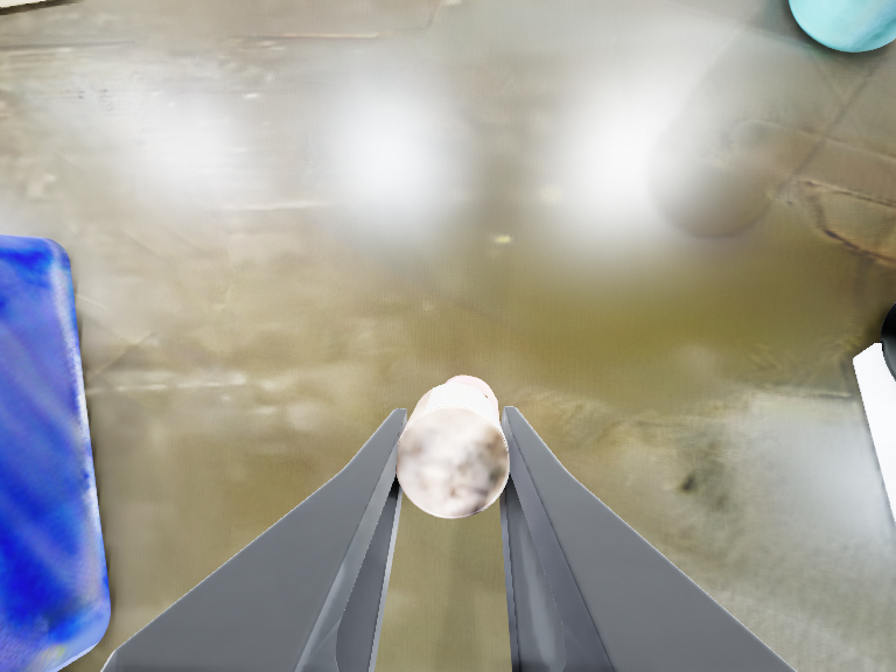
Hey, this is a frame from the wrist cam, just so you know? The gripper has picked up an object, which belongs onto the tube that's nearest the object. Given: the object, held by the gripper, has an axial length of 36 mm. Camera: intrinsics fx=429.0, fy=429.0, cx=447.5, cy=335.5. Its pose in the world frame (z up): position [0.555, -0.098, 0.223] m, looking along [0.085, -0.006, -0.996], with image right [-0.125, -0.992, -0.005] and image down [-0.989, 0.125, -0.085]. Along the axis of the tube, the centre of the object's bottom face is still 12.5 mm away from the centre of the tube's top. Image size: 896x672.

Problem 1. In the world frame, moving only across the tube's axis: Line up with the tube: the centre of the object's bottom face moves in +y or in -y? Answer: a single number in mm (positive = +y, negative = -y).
-5.5
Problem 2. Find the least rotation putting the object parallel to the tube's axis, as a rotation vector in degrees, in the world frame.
[2, 7, 0]
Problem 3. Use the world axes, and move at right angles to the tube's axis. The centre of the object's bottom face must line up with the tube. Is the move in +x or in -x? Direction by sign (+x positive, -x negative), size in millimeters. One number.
+1.4
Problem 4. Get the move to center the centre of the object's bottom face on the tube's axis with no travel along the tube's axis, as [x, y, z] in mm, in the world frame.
[1.4, -5.5, 0.0]
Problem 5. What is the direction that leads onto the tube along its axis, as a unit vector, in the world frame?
[0.00, 0.00, -1.00]
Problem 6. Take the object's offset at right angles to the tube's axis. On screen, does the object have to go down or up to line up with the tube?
Up
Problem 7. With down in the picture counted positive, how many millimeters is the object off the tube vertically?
2.1 mm
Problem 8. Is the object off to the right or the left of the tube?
It's off to the left.
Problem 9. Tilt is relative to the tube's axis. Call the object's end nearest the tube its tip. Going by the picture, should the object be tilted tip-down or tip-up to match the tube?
tip-down
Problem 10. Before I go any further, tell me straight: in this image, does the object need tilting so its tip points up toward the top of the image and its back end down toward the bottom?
No
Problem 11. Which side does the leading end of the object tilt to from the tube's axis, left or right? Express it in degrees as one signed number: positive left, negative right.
-1
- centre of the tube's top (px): (469, 413)
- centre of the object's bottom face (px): (454, 424)
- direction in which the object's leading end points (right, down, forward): [0.03, -0.03, 1.00]
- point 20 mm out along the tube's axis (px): (472, 420)
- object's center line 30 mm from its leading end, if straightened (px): (455, 440)
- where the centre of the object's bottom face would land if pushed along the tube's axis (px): (453, 420)
